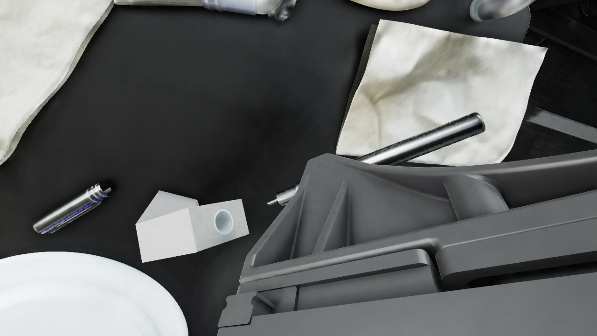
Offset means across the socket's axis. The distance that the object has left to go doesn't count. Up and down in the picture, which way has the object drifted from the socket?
Up
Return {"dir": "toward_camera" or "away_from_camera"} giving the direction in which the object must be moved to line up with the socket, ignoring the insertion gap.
{"dir": "toward_camera"}
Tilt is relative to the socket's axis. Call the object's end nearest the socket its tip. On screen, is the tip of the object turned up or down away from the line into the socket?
down
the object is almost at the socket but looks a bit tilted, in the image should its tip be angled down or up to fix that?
its tip should be angled up.
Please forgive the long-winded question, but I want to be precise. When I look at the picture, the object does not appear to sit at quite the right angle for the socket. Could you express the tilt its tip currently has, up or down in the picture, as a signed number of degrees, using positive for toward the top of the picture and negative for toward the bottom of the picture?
-5°
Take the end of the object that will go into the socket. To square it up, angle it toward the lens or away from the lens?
Away from the lens
